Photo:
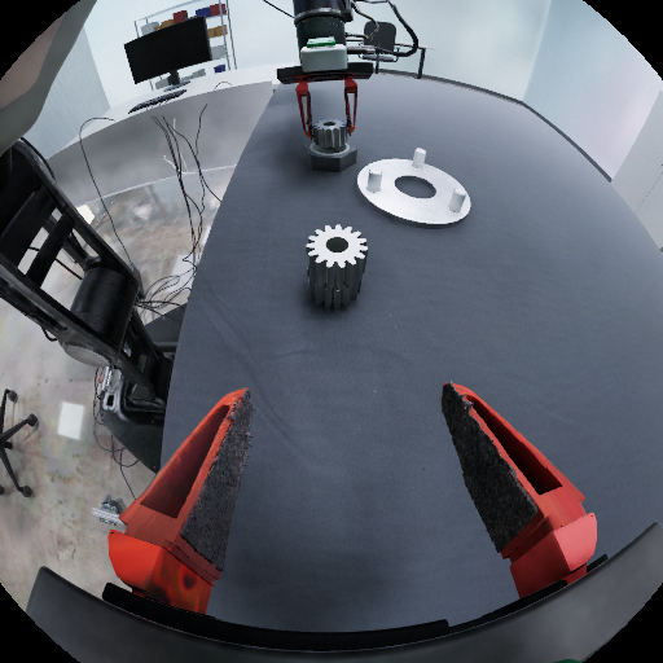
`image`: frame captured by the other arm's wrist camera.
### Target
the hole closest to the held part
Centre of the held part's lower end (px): [331, 141]
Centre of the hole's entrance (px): [329, 146]
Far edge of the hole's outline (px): [329, 140]
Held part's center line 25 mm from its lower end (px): [329, 124]
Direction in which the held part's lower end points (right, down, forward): [0.07, 0.46, 0.89]
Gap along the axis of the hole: 8.8 mm
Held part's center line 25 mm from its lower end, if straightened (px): [331, 124]

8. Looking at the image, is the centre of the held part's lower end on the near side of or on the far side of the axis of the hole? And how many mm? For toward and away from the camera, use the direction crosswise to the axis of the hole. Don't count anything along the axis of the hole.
Can't tell exactly from this view: somewhere between 14.0 mm to the near side and 4.0 mm to the far side. A closer look or another angle would help.

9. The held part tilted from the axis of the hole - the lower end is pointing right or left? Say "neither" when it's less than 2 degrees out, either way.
Right

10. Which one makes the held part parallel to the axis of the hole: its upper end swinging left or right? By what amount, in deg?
Right, 4 degrees

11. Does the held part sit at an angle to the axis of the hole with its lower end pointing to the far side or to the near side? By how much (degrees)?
0 degrees
